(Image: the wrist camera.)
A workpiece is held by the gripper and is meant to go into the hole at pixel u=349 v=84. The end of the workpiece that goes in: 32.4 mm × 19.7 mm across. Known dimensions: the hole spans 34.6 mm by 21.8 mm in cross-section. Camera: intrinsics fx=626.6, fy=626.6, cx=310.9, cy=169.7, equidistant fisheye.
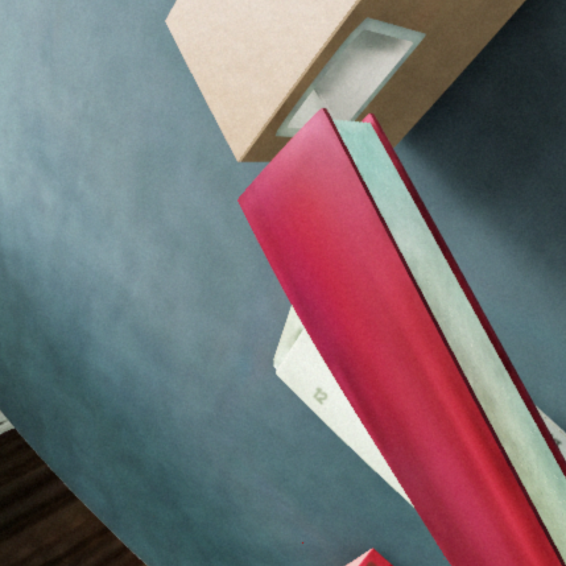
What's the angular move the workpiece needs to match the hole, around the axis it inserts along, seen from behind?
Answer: 3 degrees counterclockwise
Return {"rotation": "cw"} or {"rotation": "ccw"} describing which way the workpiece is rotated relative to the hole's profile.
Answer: {"rotation": "cw"}
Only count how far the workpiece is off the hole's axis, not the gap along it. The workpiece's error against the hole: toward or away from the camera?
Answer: Toward
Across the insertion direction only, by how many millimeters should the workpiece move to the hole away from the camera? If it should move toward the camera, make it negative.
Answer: +14.6 mm
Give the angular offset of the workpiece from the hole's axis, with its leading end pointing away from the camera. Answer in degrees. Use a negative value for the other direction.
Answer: -3
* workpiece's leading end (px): (303, 156)
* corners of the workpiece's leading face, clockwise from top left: (319, 105), (373, 112), (291, 197), (235, 200)
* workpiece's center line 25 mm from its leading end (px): (358, 248)
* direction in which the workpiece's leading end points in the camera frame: [-0.47, -0.79, 0.40]
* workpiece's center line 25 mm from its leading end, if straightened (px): (357, 246)
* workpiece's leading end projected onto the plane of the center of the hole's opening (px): (269, 98)
